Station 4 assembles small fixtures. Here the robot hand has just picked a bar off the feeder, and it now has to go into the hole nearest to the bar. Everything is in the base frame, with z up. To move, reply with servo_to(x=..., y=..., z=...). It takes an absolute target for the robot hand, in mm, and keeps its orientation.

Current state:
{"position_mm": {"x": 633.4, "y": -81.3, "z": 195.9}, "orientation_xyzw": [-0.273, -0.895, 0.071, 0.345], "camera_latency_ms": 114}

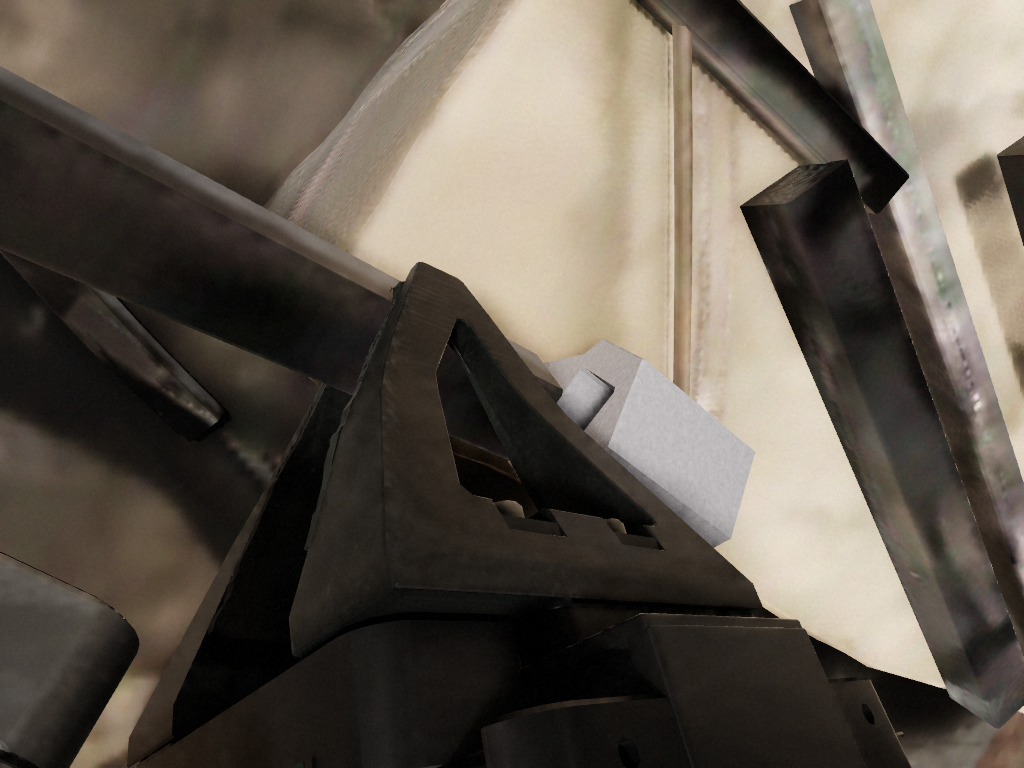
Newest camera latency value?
114 ms

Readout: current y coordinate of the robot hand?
-81.3
